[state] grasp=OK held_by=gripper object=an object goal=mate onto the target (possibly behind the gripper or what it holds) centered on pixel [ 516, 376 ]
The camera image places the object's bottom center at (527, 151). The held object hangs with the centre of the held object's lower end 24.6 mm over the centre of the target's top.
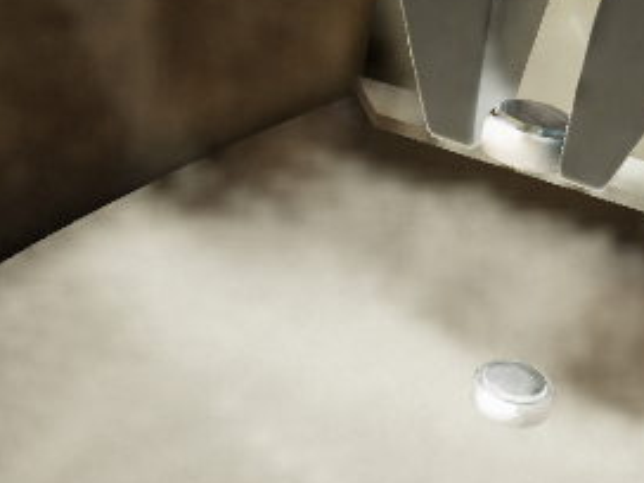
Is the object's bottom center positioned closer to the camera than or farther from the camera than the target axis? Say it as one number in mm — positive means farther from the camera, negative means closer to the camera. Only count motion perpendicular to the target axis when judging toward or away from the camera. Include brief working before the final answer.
Bottom at (527, 151), target at (516, 376)
Gap along the axis ≈ 24.6 mm
Pushed straight on, it lands at (474, 395)
Its miss has a component of 27.8 px closer to the camera
Scale that way ≈ 5.55 px/mm
Offset = 27.8 / 5.55 = 5.0 mm
So: -5.0
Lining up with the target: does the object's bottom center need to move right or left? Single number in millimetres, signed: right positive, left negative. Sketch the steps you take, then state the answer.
Bottom at (527, 151), target at (516, 376)
Gap along the axis ≈ 24.6 mm
Pushed straight on, it lands at (474, 395)
Its miss has a component of 37.5 px left
Scale that way ≈ 9.93 px/mm
Offset = 37.5 / 9.93 = 3.8 mm
So: 3.8
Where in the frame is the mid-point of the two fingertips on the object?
(514, 151)
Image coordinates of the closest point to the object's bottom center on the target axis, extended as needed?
(574, 147)
